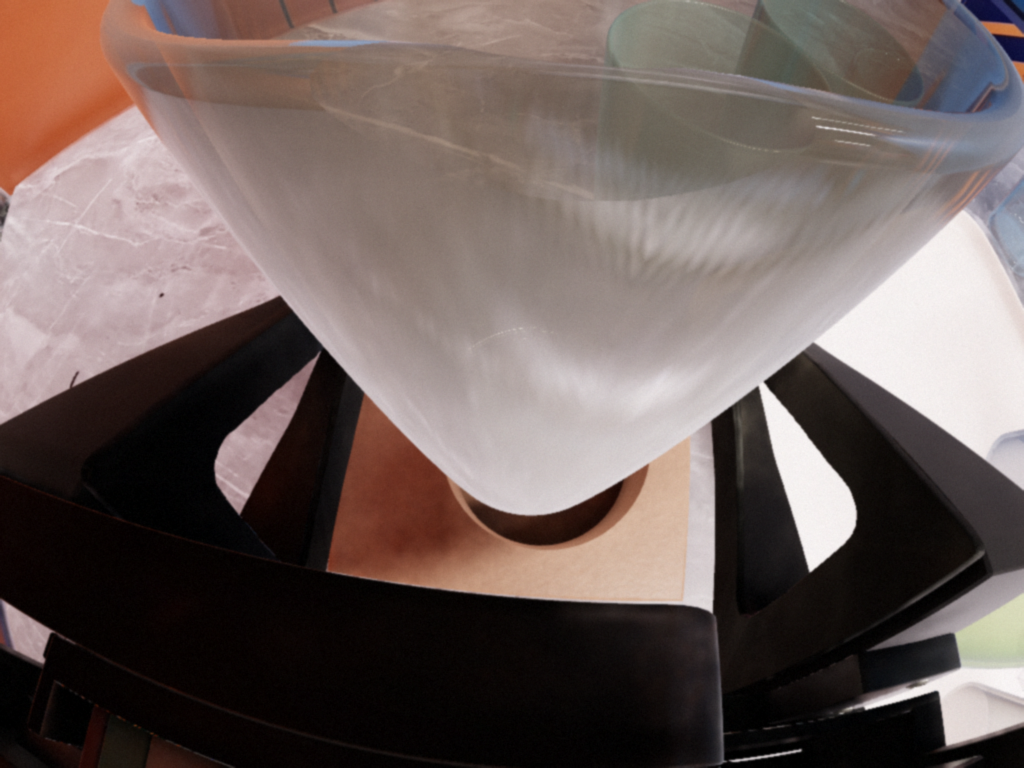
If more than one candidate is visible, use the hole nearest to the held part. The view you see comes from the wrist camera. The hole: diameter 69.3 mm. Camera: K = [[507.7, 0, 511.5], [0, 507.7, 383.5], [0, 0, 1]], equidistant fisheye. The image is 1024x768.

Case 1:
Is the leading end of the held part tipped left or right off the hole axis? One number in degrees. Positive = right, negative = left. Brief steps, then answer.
Leading end at [530, 421]
50 mm back along its center line: [540, 343]
If it were straight, that would be at [538, 373]
The difference has a component of 2.2 px right
At about 4.58 px/mm, that's 2.2 / 4.58 = 0.5 mm
Its tail end leans asin(0.5 / 50) = 1° that way, so its leading end points left
=> -1
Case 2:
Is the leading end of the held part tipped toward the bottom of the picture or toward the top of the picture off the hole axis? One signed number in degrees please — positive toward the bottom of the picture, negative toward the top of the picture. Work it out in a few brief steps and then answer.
Leading end at [530, 421]
50 mm back along its center line: [540, 343]
If it were straight, that would be at [538, 373]
The difference has a component of 30.7 px toward the top of the picture
At about 4.34 px/mm, that's 30.7 / 4.34 = 7.1 mm
Its tail end leans asin(7.1 / 50) = 8° that way, so its leading end points toward the bottom of the picture
=> 8
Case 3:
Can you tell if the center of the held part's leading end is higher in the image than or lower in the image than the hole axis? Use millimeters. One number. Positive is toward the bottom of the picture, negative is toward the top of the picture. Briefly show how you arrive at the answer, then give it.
Leading end at [530, 421], hole at [547, 443]
Gap along the axis ≈ 9.9 mm
Pushed straight in, it lands at [529, 427]
Its miss has a component of 16.6 px toward the top of the picture
Scale that way ≈ 2.99 px/mm
Offset = 16.6 / 2.99 = 5.6 mm
=> -5.6
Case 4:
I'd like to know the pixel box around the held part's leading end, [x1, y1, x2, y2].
[435, 337, 624, 516]
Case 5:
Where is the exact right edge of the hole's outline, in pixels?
[650, 442]
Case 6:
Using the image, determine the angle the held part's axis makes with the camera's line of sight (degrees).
20
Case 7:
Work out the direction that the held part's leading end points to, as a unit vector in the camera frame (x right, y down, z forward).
[-0.01, 0.41, 0.91]
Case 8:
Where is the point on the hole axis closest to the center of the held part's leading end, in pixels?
[549, 438]
